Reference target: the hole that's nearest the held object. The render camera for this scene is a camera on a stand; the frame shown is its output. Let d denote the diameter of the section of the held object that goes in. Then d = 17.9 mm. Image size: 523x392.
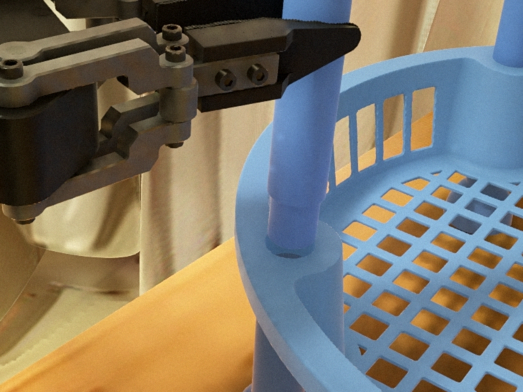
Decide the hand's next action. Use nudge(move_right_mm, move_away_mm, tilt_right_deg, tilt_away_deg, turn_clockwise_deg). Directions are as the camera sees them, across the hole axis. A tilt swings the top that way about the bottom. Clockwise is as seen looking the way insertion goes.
nudge(-0.3, 0.2, -1, 0, 0)
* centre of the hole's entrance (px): (290,242)
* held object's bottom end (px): (291,236)
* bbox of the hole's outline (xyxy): [265, 228, 315, 258]
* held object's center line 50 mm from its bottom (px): (304,116)
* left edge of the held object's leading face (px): (267,233)
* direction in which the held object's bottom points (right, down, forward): [-0.07, 0.83, 0.55]
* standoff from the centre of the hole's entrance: 3.1 mm
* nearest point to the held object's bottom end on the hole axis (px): (290,235)
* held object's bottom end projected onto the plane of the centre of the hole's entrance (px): (291,243)
